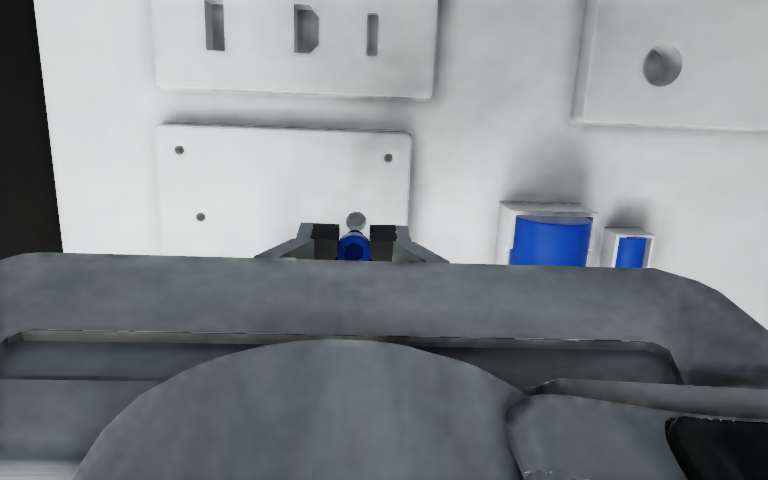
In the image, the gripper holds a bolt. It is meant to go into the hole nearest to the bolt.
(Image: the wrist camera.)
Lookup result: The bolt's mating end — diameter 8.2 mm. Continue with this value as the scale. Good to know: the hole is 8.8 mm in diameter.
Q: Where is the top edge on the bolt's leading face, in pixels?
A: x=354, y=229

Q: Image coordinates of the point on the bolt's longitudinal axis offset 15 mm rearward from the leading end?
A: x=354, y=245

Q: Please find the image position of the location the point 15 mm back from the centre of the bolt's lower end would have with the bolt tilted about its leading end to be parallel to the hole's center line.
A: x=354, y=248

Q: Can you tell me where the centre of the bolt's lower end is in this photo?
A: x=354, y=239

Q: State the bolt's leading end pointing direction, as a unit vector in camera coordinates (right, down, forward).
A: [-0.04, -0.17, 0.98]

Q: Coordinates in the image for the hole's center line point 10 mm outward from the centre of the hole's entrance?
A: x=356, y=226

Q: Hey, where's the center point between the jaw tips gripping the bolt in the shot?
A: x=354, y=239

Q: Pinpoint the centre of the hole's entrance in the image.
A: x=356, y=221

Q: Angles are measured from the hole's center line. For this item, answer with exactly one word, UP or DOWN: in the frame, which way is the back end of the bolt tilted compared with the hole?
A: UP

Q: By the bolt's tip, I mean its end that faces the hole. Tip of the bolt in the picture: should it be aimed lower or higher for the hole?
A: higher

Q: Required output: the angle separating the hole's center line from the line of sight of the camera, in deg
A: 12.0

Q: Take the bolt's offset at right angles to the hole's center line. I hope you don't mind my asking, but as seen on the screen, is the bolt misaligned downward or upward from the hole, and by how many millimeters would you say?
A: Downward, 4.0 mm

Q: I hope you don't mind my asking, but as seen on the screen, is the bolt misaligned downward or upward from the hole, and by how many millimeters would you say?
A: Downward, 4.0 mm

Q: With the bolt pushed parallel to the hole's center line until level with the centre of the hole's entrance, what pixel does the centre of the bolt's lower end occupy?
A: x=355, y=230
